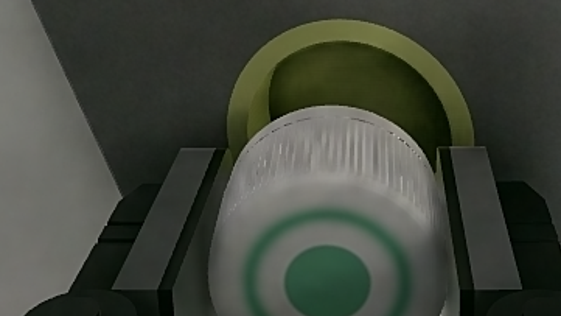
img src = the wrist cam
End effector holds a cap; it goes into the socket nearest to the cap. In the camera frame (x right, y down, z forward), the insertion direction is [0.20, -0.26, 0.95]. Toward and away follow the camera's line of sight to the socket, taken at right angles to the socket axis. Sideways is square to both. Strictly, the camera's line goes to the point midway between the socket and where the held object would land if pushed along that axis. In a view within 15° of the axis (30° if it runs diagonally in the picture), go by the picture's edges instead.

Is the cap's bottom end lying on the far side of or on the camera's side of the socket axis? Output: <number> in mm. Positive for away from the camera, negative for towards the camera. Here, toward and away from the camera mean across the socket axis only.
3.1

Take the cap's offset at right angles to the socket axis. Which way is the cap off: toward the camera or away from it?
Away from the camera, 3.1 mm.

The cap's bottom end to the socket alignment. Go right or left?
Left

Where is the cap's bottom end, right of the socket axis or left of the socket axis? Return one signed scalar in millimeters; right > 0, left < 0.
1.7
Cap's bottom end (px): [332, 201]
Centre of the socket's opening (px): [347, 140]
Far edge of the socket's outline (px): [310, 222]
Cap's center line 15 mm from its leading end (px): [328, 262]
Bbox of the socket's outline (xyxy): [248, 41, 451, 234]
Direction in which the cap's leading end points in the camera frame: [0.02, -0.29, 0.96]

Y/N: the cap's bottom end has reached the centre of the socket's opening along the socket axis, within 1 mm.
No
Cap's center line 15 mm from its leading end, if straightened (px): [307, 258]
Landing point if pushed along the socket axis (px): [350, 161]
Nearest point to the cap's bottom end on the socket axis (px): [329, 178]
